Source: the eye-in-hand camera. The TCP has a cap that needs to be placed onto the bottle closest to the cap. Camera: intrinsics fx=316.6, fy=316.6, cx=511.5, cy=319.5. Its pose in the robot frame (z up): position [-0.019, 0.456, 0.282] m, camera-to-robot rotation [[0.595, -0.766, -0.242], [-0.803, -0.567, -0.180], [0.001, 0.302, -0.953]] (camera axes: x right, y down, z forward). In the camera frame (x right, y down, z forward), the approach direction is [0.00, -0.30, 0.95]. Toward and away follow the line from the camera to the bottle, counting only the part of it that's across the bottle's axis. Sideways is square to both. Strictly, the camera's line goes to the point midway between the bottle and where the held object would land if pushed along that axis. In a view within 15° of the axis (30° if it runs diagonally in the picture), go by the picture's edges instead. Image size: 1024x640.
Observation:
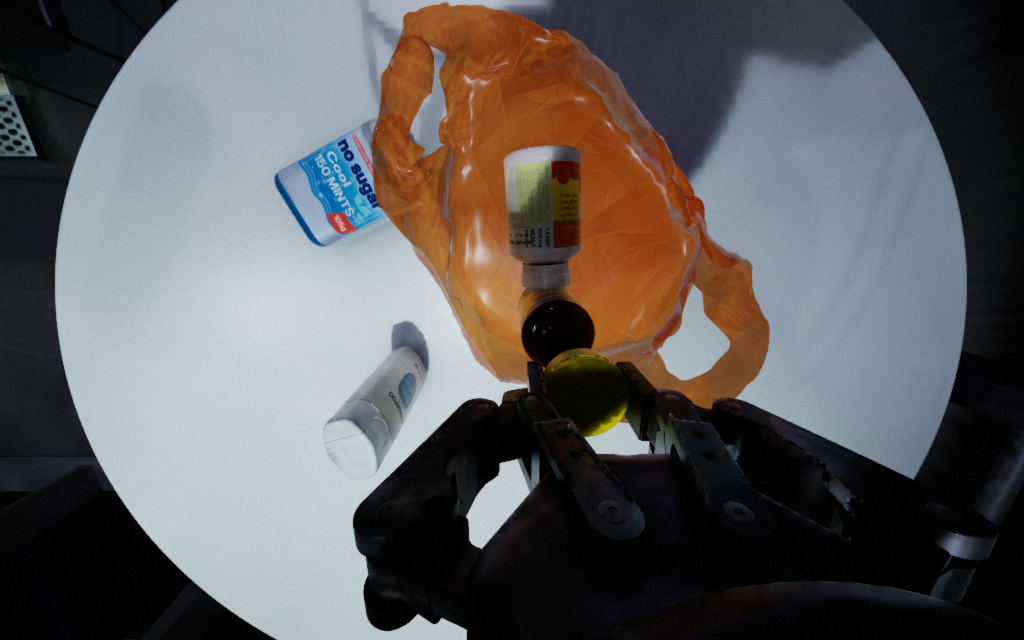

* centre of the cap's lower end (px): [579, 385]
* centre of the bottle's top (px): [564, 350]
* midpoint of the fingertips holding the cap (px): [576, 378]
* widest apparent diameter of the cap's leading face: 80 px
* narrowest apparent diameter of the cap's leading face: 72 px
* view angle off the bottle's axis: 24.7 degrees
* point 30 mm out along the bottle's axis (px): [573, 372]
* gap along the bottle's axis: 36 mm
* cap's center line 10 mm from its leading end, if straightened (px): [584, 396]
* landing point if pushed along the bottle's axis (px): [567, 356]

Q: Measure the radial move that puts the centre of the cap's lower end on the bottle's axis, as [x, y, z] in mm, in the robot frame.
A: [1.8, 4.4, 0.0]

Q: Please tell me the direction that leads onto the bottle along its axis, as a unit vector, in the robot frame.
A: [0.00, 0.00, -1.00]

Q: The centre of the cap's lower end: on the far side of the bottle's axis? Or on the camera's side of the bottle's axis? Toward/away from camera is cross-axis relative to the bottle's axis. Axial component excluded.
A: far side

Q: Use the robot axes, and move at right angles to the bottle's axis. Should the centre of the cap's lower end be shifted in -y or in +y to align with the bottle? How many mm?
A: +y, 4 mm
